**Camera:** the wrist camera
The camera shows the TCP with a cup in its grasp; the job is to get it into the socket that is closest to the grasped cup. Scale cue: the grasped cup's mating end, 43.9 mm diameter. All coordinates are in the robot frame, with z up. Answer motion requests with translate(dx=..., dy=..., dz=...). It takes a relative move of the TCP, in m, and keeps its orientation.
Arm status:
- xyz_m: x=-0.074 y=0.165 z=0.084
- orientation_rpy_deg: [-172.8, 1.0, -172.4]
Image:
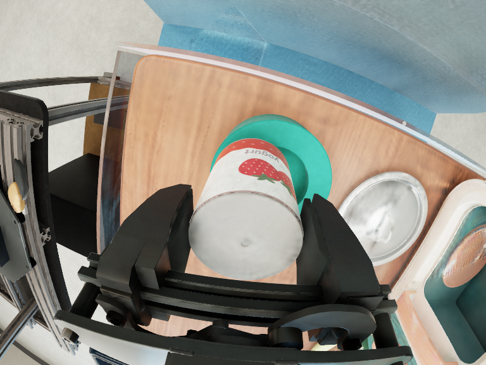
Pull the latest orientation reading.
[-172.8, 1.0, -172.4]

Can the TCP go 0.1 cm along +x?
translate(dx=0.001, dy=0.000, dz=0.000)
